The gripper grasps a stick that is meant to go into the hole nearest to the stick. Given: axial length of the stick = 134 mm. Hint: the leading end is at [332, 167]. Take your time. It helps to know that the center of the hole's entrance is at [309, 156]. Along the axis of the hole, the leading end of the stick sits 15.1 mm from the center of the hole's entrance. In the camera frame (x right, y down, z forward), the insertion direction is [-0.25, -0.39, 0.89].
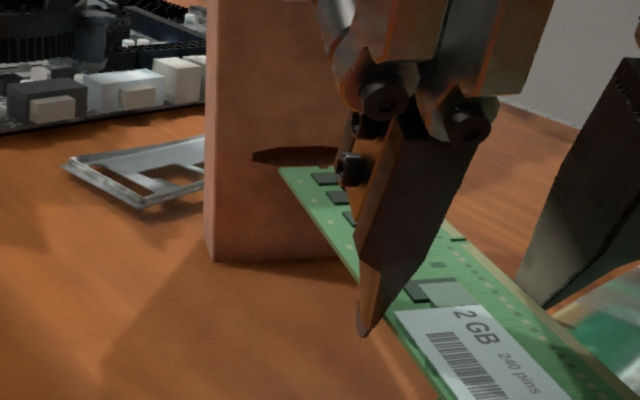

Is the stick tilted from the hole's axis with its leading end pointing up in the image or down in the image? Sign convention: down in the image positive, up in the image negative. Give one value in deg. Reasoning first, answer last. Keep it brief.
Leading end at [332, 167]
50 mm back along its center line: [392, 236]
If it were straight, that would be at [392, 247]
The difference has a component of 11.2 px up in the image
At about 4.07 px/mm, that's 11.2 / 4.07 = 2.8 mm
Its tail end leans asin(2.8 / 50) = 3° that way, so its leading end points down in the image
So: 3

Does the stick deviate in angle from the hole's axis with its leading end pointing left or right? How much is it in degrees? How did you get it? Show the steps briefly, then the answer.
Leading end at [332, 167]
50 mm back along its center line: [392, 236]
If it were straight, that would be at [392, 247]
The difference has a component of 0.4 px left
At about 4.33 px/mm, that's 0.4 / 4.33 = 0.1 mm
Its tail end leans asin(0.1 / 50) = 0° that way
So: 0 deg

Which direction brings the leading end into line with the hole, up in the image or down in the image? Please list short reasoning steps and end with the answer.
Leading end at [332, 167], hole at [309, 156]
Gap along the axis ≈ 15.1 mm
Pushed straight in, it lands at [318, 149]
Its miss has a component of 5.9 px up in the image
Scale that way ≈ 3.28 px/mm
Offset = 5.9 / 3.28 = 1.8 mm
So: Down

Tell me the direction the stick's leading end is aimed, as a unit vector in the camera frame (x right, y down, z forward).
[-0.25, -0.34, 0.91]
